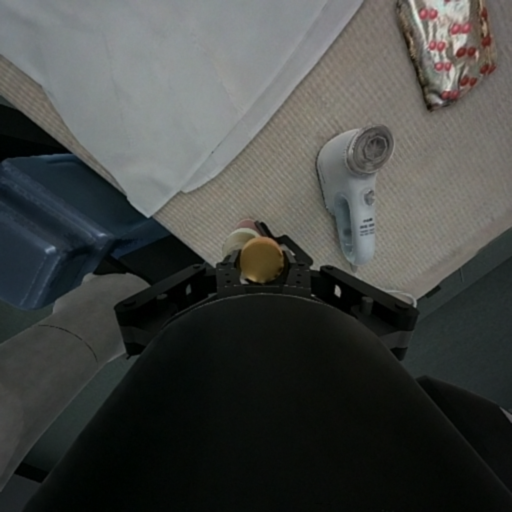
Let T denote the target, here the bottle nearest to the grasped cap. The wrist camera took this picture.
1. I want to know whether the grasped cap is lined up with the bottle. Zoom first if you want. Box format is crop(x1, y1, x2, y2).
crop(190, 190, 340, 340)
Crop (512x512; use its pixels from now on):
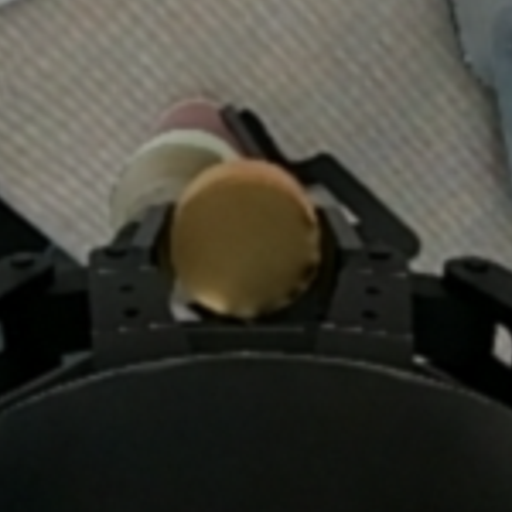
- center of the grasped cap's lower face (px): (244, 227)
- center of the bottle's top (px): (171, 256)
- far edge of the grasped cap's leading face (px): (234, 290)
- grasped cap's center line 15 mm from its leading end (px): (245, 245)
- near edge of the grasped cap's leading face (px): (255, 159)
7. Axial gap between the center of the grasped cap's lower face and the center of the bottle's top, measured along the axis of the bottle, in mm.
Unclear from this far: probably 0 to 13 mm. A closer look would help.
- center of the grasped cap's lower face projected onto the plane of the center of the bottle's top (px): (244, 220)
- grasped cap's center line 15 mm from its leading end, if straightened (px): (245, 245)
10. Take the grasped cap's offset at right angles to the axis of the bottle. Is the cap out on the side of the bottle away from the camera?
No
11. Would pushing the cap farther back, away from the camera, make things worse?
No
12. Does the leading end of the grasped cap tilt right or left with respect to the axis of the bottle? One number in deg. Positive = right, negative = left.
0
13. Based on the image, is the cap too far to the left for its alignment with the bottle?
No
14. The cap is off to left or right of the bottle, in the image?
Right
